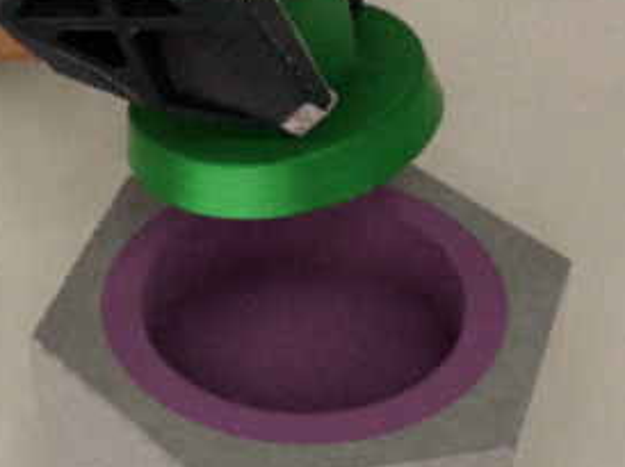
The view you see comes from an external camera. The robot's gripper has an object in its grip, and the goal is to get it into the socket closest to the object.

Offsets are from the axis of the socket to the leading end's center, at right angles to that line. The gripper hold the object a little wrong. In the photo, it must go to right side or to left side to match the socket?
Right side

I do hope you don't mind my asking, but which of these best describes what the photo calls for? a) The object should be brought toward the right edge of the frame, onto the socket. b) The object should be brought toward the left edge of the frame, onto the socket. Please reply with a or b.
a

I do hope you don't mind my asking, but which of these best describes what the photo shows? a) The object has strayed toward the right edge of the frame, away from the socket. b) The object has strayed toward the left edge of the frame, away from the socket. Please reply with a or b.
b

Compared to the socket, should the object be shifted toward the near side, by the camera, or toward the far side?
Toward the near side, 11.4 mm.

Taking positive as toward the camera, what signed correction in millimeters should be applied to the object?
+11.4 mm

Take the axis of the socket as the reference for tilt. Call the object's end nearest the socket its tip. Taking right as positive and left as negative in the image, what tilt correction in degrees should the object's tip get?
-9°

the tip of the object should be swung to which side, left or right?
left
